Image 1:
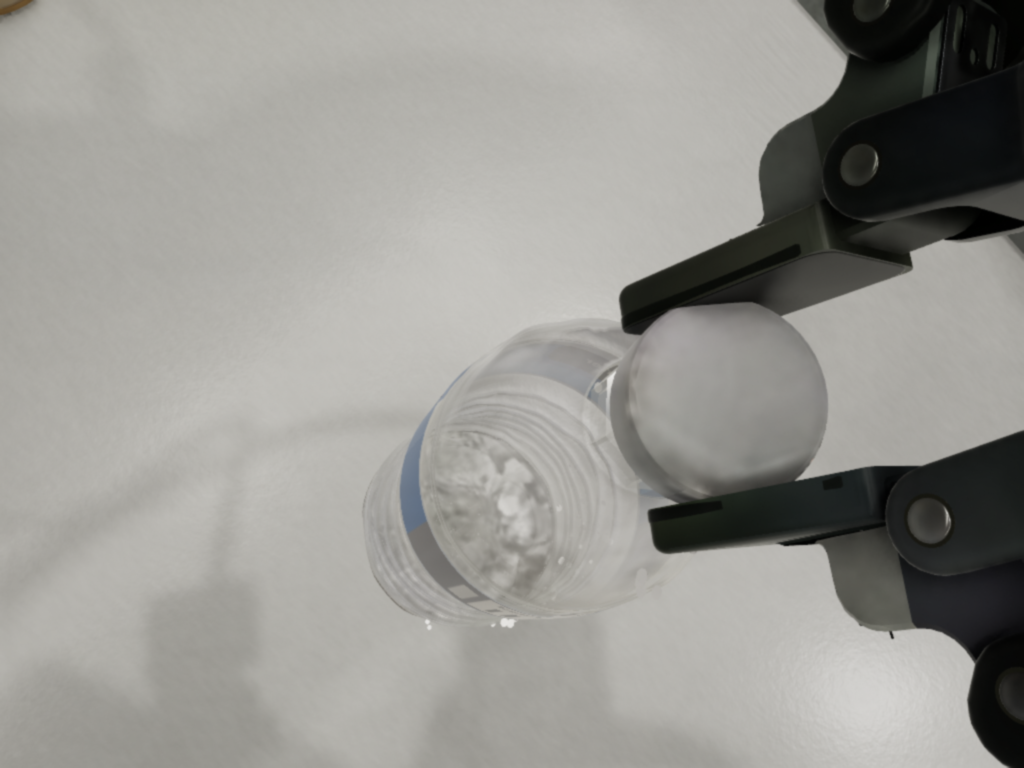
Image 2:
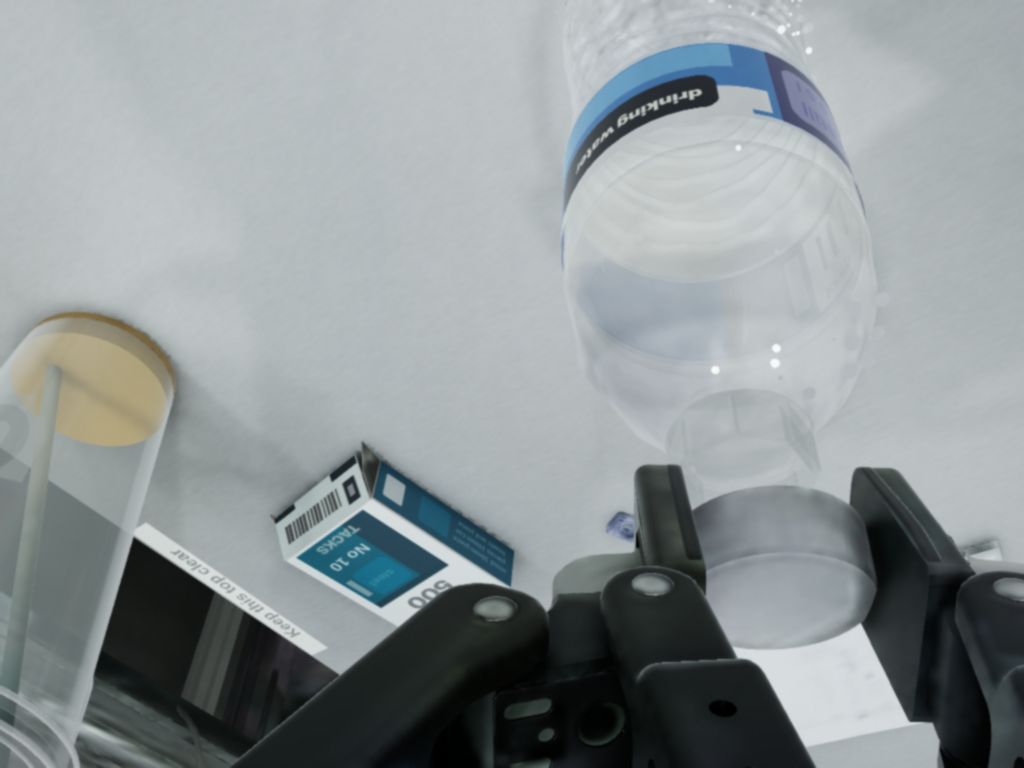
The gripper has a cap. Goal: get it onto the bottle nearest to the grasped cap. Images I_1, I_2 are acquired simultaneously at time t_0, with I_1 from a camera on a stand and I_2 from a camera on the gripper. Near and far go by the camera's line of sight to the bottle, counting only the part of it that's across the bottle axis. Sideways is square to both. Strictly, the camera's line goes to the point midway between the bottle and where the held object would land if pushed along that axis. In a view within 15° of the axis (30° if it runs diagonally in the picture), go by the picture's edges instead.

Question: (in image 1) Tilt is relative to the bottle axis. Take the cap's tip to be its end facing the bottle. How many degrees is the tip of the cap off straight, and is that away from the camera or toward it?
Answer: 7°, away from the camera
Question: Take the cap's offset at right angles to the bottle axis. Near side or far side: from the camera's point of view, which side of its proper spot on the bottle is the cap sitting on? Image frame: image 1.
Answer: Near side
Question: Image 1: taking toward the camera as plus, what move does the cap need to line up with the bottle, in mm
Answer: -0.9 mm
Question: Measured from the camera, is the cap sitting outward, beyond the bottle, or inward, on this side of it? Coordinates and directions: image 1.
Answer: Inward
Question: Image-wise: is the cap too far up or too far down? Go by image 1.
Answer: Too far down
